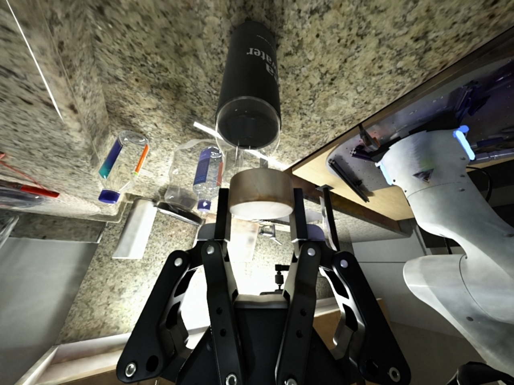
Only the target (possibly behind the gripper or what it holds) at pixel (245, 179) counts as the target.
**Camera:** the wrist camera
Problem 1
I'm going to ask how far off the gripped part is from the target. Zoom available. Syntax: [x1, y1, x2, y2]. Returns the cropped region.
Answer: [160, 90, 330, 260]
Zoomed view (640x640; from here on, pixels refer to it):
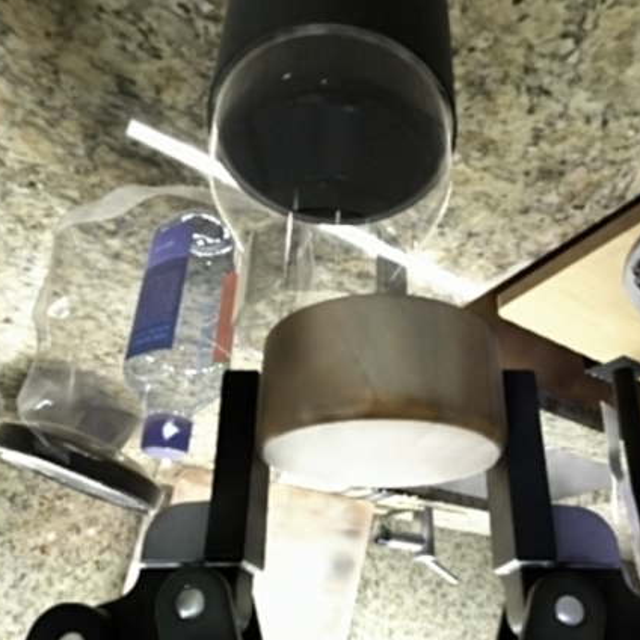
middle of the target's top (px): (322, 336)
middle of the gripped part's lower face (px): (380, 354)
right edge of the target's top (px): (410, 339)
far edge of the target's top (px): (324, 375)
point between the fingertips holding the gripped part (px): (380, 377)
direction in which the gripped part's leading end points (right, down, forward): [0.01, -0.92, 0.40]
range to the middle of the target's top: 14.0 cm
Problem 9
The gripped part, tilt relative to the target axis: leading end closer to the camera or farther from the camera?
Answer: closer
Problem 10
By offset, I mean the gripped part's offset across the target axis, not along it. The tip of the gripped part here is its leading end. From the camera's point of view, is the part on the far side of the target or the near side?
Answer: The near side
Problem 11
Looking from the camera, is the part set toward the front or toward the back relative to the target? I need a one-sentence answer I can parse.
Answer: It is set toward the front.
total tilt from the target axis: 2°
